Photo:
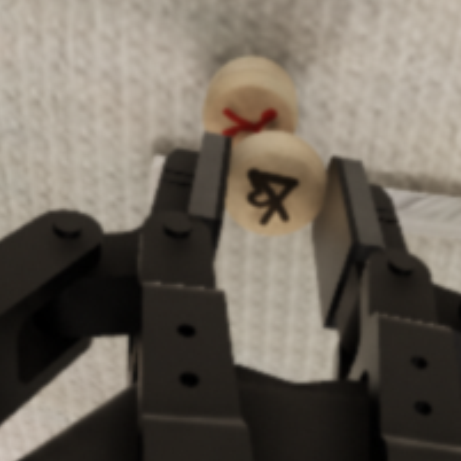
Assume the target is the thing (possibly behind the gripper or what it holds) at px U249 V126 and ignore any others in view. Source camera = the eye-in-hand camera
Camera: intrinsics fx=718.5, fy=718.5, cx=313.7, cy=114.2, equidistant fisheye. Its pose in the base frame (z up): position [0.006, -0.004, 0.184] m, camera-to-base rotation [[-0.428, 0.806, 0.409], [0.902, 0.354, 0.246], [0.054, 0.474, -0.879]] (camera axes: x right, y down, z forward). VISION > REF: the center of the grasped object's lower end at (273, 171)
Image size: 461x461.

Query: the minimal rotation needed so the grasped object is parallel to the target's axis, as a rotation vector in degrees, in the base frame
[-1, 2, 0]
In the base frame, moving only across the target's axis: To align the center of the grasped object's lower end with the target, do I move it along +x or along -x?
-x
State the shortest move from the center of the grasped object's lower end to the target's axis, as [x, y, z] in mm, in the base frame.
[-1.1, -6.9, 0.0]
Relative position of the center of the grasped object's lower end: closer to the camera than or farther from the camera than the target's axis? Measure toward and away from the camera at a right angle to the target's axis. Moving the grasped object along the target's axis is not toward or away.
farther
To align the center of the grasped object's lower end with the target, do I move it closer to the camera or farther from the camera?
closer
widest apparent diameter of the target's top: 90 px
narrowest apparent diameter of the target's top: 79 px
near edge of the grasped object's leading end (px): (274, 127)
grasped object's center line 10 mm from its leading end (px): (273, 194)
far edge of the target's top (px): (249, 164)
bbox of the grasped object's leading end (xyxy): [224, 128, 322, 212]
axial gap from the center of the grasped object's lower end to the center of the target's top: 15.8 mm
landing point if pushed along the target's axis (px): (272, 138)
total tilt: 2°
